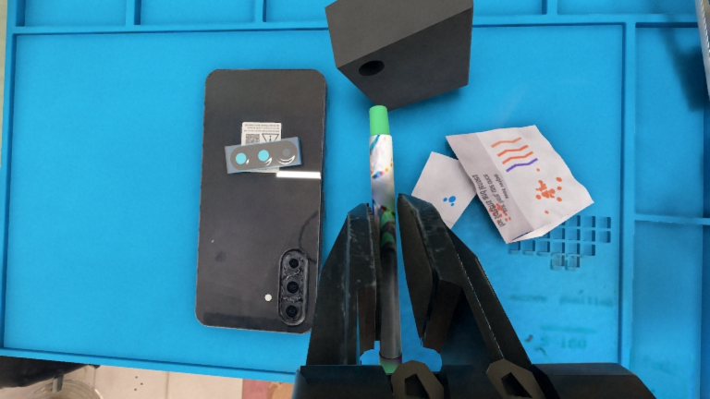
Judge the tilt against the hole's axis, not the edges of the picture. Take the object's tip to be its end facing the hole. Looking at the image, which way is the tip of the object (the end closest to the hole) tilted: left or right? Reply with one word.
right
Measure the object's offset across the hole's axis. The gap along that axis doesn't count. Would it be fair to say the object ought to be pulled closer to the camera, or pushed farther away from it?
pulled
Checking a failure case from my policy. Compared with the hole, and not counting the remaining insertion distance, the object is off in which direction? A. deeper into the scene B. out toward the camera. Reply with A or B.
A
